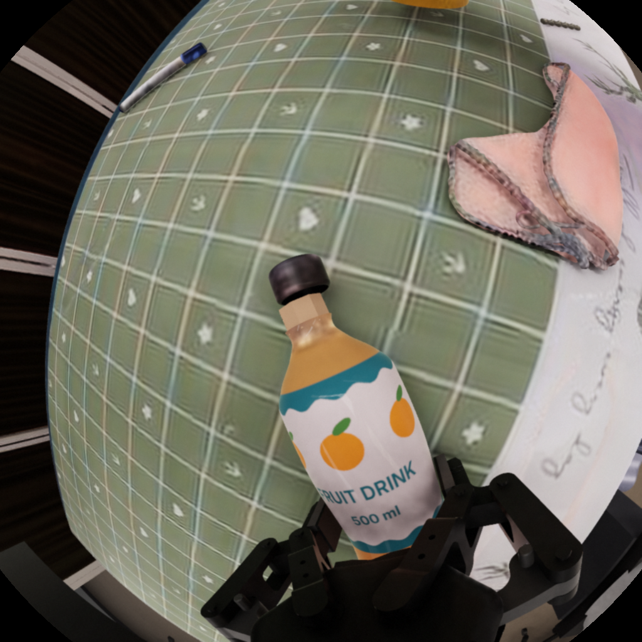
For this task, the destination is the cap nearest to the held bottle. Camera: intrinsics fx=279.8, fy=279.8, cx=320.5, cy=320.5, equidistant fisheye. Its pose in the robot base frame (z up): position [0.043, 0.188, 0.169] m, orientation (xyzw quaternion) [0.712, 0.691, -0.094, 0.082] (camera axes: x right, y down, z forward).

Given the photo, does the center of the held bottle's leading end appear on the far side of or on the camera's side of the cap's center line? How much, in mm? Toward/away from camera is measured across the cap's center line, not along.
Can't tell exactly from this view: somewhere between 3 mm to the camera's side and 8 mm to the far side. I'd look again from closer, or from another side.

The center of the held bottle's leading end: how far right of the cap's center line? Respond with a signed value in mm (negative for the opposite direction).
-4

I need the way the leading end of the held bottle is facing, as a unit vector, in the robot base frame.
[-0.92, -0.39, -0.01]

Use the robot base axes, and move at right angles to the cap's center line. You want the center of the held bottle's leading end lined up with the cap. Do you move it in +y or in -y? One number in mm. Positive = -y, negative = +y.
-4

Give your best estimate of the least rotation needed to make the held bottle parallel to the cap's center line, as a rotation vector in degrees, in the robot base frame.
[0, 0, -3]

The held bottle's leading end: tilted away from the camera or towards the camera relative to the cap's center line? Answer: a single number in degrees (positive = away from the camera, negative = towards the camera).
1

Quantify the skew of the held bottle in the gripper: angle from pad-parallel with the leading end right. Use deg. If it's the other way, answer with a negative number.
0

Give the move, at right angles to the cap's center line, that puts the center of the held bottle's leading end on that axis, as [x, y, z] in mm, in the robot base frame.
[-1.6, 4.3, 0.7]

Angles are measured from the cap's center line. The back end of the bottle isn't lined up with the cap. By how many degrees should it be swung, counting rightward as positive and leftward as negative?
-3°

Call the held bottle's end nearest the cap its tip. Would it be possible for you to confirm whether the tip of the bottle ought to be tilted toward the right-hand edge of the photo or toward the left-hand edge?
It ought to be tilted toward the right-hand edge.

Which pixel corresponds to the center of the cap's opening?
(305, 295)

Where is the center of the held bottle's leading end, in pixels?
(299, 303)

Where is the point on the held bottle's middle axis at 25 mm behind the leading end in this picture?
(318, 347)

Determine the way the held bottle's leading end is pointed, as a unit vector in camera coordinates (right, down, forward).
[-0.40, -0.91, 0.12]

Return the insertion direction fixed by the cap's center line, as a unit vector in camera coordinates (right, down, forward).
[-0.36, -0.93, 0.11]

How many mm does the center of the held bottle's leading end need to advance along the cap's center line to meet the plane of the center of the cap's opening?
3 mm

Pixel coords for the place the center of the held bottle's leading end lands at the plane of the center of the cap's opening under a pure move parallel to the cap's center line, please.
(297, 298)

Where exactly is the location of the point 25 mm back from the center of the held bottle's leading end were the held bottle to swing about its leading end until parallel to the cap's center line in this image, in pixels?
(316, 348)

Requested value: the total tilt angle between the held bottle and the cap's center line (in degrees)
3
